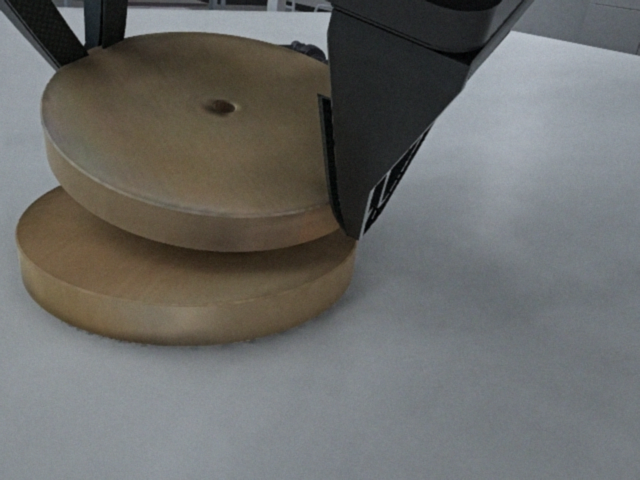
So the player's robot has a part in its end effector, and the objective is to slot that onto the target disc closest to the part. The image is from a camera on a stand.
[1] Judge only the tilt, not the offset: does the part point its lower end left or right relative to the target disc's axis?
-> left

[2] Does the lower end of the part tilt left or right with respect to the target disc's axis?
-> left

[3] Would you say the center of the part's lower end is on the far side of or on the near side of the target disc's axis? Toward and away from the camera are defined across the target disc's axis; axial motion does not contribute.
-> far side

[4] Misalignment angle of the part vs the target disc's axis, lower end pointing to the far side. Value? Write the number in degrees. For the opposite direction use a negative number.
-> +16

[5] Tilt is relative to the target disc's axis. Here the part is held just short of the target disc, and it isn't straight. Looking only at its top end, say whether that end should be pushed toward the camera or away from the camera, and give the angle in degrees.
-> Away from the camera, 16°

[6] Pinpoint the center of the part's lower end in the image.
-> (221, 140)

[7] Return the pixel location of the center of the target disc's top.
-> (196, 215)

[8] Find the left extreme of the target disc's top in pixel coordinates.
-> (19, 211)

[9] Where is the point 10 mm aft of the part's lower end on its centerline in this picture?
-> (224, 109)

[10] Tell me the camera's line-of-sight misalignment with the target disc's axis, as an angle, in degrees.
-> 65°

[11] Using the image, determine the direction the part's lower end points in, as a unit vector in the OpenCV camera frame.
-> [-0.18, 0.73, 0.66]

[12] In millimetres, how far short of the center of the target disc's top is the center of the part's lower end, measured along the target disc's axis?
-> 18.8 mm

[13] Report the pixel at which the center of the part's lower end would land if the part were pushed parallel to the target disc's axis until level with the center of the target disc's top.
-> (220, 202)

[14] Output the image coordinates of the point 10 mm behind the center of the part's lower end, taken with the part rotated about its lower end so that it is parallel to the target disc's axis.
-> (222, 105)
